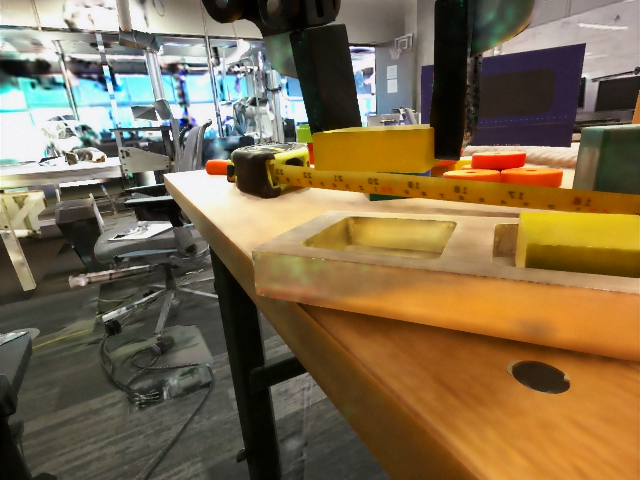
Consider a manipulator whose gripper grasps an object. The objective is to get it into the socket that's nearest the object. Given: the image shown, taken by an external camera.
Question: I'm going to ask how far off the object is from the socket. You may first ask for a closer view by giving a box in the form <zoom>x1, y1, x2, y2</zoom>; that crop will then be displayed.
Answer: <zoom>290, 40, 540, 290</zoom>
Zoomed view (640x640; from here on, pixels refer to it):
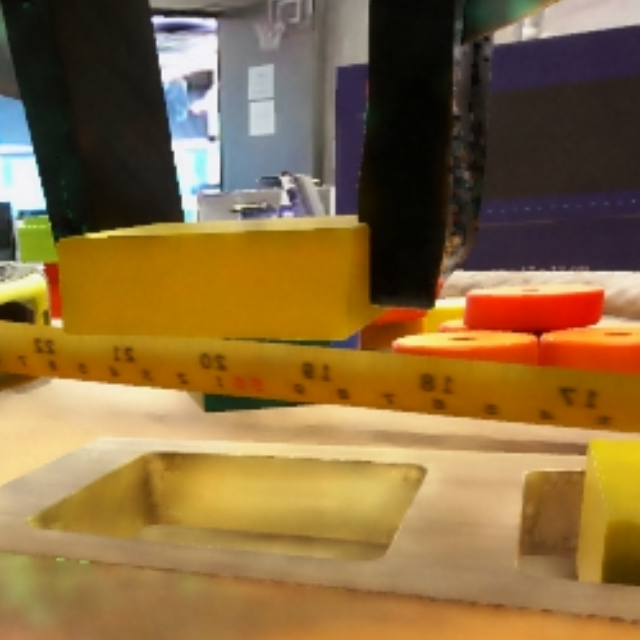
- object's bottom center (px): (236, 319)
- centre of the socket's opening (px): (237, 495)
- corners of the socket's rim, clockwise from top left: (16, 531), (147, 451), (430, 464), (381, 566)
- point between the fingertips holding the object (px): (261, 294)
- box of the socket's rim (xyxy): [16, 451, 430, 566]
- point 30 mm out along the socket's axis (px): (232, 236)
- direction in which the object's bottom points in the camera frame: [0.06, 0.94, 0.34]
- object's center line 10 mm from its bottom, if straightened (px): (234, 230)
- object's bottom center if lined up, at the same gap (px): (234, 322)
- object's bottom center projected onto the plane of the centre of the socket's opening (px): (239, 490)
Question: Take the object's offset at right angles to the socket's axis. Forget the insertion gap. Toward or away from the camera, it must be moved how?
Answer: Toward the camera
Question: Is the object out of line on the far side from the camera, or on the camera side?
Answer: On the far side from the camera, 2.4 mm.
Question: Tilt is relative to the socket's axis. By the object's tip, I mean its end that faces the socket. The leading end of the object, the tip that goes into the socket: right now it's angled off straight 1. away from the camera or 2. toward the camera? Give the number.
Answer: 1
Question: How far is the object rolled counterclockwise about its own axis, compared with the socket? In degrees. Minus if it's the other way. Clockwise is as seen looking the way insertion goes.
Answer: -1
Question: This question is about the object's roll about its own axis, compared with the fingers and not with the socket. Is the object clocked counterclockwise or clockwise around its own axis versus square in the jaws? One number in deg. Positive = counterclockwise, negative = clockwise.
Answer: 7
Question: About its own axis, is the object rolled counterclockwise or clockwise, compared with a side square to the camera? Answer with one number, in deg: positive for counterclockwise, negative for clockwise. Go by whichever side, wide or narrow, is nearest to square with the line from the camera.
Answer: -19
